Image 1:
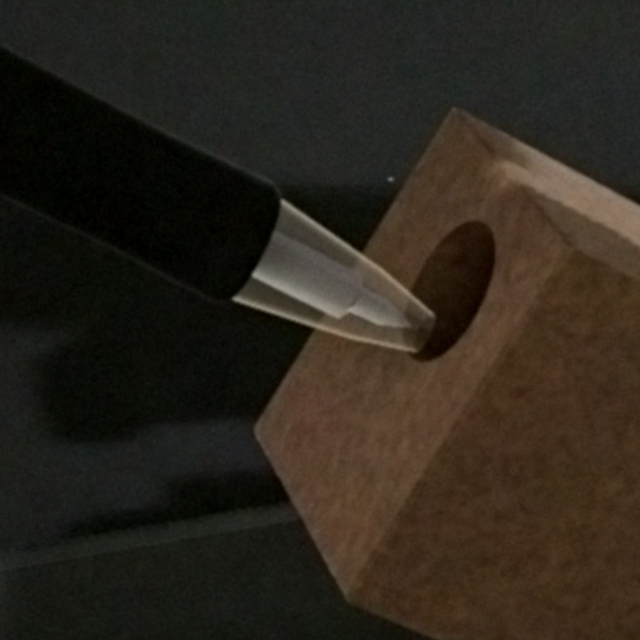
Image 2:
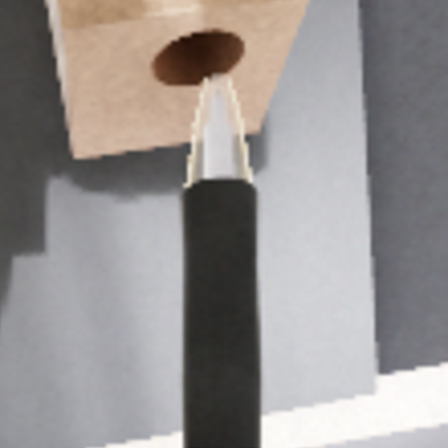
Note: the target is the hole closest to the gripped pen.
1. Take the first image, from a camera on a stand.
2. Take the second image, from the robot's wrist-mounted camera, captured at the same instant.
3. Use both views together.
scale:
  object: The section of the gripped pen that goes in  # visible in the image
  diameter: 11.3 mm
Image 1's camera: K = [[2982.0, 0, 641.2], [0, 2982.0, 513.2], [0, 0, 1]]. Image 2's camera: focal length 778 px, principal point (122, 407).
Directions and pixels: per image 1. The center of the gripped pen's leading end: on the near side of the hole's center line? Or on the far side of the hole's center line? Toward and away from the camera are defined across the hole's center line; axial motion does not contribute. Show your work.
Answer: Image 1: leading end at (424, 333), hole at (448, 291)
Image 2: leading end at (217, 80), hole at (198, 60)
Let g be the gap along the axis, d the offset away from image 1's camera, and s the offset downward in image 1
s ≈ 4.2 mm
In image 1 it looks 0.3 mm out along the axis: 0.89 g + 0.45 d = 0.3
In image 2 it looks 2.2 mm across the axis (right is positive): -1.0 d + 0.02 s = 2.2
Solving: g = 1.4 mm, d = -2.1 mm
So: Near side

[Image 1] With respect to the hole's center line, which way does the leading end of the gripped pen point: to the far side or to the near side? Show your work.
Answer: If it were straight, the gripped pen would be seen about 63° from end-on
It's seen about 73° from end-on
Its tail end leans 73 - 63 = 10° to the far side, so its leading end points to the near side
So: Near side

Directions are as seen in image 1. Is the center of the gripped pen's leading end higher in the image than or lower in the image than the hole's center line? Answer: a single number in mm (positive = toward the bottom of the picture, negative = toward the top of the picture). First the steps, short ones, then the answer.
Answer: Leading end at (424, 333), hole at (448, 291)
Gap along the axis ≈ 1.4 mm
Pushed straight in, it lands at (437, 339)
Its miss has a component of 48.4 px toward the bottom of the picture
Scale that way ≈ 11.5 px/mm
Offset = 48.4 / 11.5 = 4.2 mm
So: 4.2

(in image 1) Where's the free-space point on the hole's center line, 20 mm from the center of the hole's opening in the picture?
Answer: (257, 196)

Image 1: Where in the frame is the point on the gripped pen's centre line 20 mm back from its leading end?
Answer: (219, 230)

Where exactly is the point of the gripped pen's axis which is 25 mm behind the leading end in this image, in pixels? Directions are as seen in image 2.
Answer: (220, 245)

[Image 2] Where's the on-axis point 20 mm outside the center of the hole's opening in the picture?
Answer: (224, 191)

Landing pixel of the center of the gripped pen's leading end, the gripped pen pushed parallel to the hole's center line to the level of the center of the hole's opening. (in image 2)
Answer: (215, 71)

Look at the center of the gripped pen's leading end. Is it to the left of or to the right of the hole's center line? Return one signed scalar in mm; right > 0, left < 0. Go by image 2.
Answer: 2.1
